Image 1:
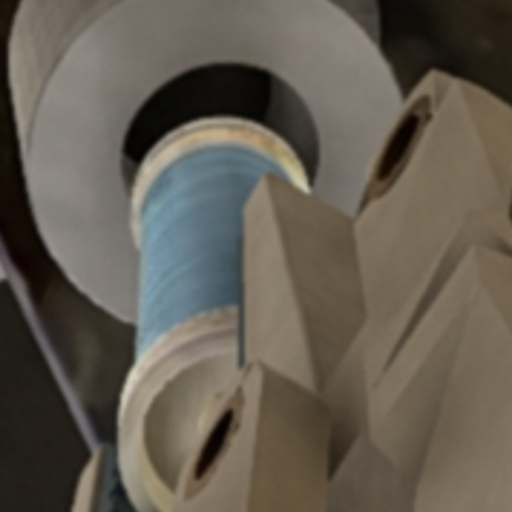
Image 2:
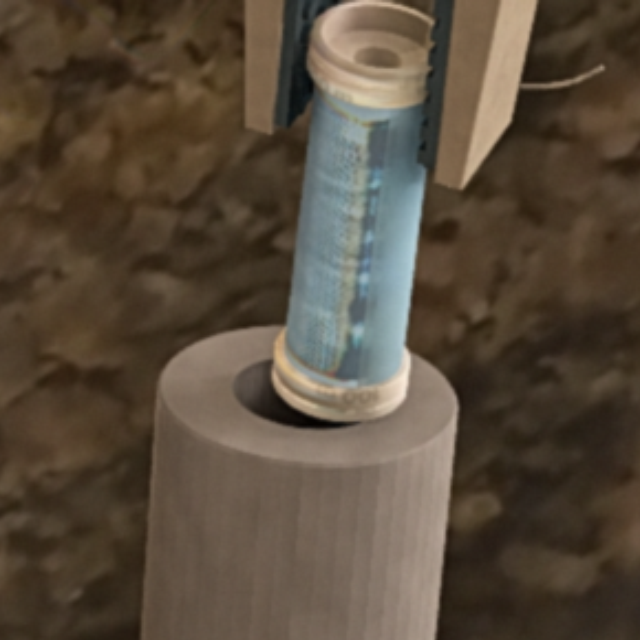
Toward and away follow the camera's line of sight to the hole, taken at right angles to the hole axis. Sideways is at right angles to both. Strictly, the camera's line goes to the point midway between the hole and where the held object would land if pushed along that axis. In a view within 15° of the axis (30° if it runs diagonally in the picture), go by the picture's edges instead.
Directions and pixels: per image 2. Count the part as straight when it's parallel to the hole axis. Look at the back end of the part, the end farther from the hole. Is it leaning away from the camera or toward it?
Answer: Toward it
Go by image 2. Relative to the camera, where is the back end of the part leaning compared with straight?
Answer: Toward the camera
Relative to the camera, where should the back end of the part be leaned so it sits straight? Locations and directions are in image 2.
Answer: Away from the camera
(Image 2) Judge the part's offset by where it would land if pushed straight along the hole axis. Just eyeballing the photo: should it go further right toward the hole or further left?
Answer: It should go further left.
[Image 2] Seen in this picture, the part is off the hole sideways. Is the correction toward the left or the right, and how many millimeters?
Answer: Toward the left, 4 mm
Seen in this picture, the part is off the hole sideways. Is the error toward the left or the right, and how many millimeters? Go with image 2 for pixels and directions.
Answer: Toward the right, 4 mm
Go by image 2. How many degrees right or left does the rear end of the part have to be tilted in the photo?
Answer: 2° left.
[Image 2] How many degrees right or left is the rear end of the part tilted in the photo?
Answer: 2° right.
